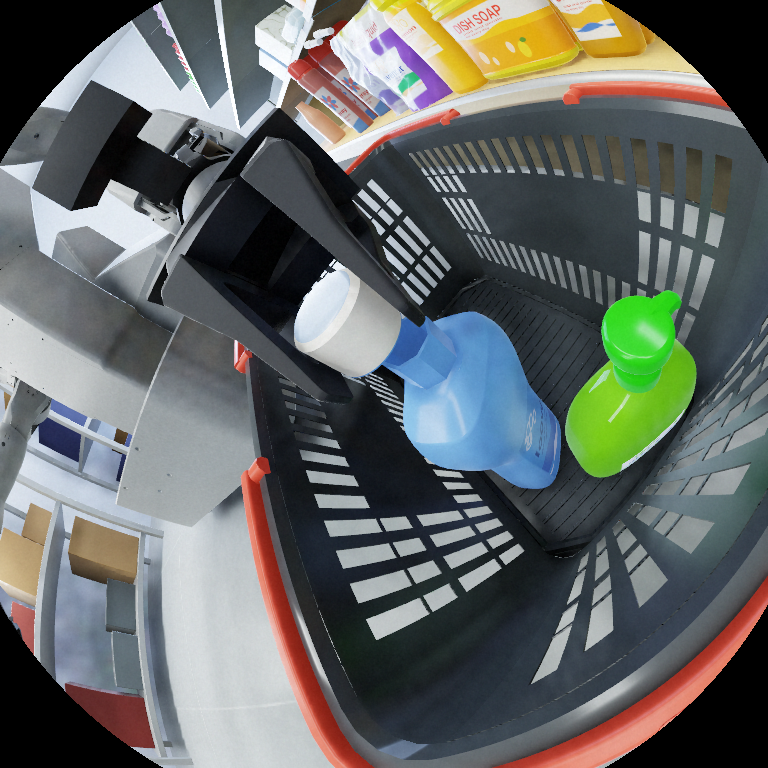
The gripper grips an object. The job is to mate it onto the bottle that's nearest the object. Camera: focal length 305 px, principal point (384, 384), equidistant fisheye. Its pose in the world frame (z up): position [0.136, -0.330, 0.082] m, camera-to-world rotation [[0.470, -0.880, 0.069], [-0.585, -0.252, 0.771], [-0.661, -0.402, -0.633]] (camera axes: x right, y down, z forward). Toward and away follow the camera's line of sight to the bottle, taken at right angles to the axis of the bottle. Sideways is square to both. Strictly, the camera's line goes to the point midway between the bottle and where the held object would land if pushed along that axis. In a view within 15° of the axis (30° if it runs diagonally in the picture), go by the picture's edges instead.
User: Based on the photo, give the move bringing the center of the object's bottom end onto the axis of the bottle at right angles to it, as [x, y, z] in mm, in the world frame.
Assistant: [6.8, -0.9, 0.0]
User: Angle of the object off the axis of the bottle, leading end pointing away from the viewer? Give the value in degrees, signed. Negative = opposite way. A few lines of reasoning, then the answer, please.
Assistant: If it were straight, the object would be seen about 58° from end-on
It's seen about 54° from end-on
Its back end leans 58 - 54 = 4° toward the viewer, so its leading end points away from the viewer
Answer: 4
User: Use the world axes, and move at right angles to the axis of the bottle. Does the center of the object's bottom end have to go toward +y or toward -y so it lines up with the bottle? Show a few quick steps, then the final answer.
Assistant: Move toward the bottom of the picture ≈ -6.8 mm, along [-0.97, 0.25, 0.00]
Move away from the viewer ≈ 0.8 mm, along [0.25, 0.97, 0.00]
y: -6.8 × 0.25 + 0.8 × 0.97 = -0.9 mm
Answer: -y
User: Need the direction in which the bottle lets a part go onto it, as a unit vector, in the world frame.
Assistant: [0.00, 0.00, -1.00]
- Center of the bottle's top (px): (404, 340)
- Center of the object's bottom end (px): (367, 337)
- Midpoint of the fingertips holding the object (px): (376, 359)
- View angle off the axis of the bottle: 52°
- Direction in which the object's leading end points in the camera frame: [0.64, 0.36, 0.68]
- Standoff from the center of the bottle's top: 13.9 mm
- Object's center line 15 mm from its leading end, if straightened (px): (334, 314)
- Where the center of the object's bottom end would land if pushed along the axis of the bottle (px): (394, 356)
